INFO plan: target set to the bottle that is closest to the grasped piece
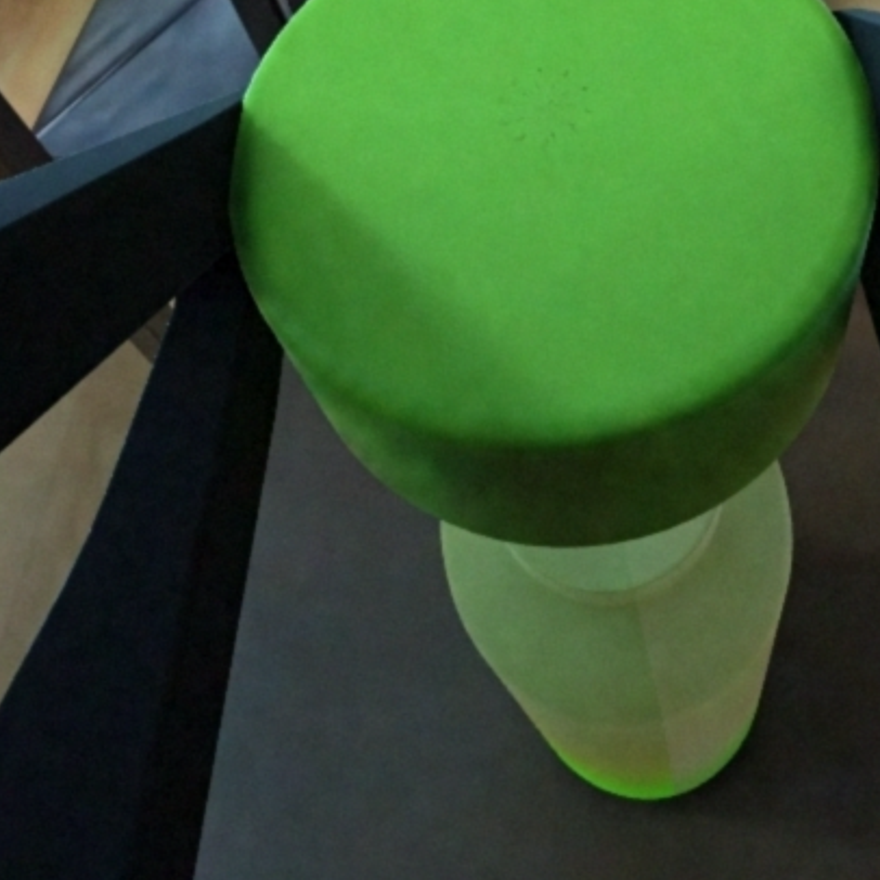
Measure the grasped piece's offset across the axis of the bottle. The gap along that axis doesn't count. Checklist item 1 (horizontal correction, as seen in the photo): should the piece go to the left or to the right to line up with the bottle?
Left

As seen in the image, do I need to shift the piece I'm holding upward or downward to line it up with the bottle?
upward

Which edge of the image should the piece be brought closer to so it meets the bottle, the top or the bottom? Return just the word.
top

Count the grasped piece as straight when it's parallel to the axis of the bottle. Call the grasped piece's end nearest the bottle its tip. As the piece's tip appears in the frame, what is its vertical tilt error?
Tip tilted down

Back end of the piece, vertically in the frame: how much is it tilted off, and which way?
2.7°, up

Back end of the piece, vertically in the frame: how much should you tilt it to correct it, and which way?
2.7°, down
